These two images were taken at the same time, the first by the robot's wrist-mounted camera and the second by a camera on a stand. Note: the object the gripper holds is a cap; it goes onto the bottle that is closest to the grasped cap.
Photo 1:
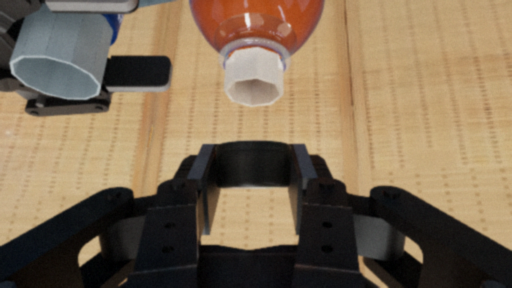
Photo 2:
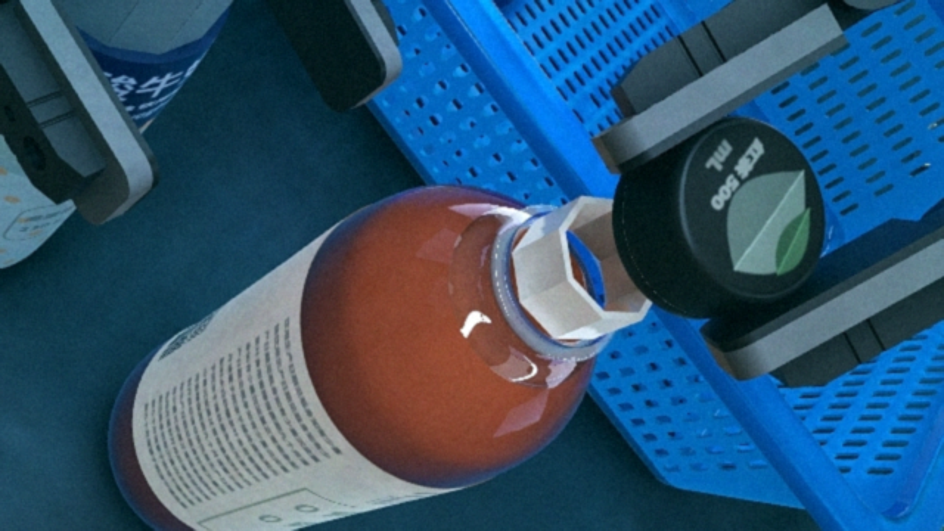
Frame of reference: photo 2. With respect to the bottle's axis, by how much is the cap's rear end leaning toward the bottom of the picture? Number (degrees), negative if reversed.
4
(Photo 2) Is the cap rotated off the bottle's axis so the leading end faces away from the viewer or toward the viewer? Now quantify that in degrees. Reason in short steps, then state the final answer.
If it were straight, the cap would be seen about 51° from end-on
It's seen about 38° from end-on
Its rear end leans 51 - 38 = 13° toward the viewer, so its leading end points away from the viewer
Final answer: Away, 13°
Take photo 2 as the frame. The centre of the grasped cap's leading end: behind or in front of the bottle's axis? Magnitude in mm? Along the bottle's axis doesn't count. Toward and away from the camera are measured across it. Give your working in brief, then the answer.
Photo 2: leading end at [688, 228], bottle at [611, 258]
Photo 1: leading end at [253, 146], bottle at [254, 93]
Let g be the gap along the axis, d the offset away from photo 2's camera, and s the offset downward in photo 2
s ≈ 0.8 mm
In photo 2 it looks 13.6 mm out along the axis: 0.73 g + 0.69 d = 13.6
In photo 1 it looks 21.6 mm out along the axis: 0.87 g - 0.5 d + 0.06 s = 21.6
Solving: g = 22.4 mm, d = -4.0 mm
Final answer: In front, 4.0 mm
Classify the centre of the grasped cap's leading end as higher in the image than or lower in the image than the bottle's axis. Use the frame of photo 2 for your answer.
Lower
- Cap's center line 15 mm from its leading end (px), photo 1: [253, 182]
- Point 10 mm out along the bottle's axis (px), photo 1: [253, 114]
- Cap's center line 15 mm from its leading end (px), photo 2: [746, 209]
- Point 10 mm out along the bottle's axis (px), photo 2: [649, 241]
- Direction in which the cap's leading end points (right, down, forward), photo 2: [-0.43, 0.16, 0.89]
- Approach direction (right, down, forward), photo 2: [-0.57, 0.30, 0.76]
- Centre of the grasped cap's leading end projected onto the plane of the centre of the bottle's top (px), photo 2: [599, 268]
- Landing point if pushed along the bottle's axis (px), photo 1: [254, 97]
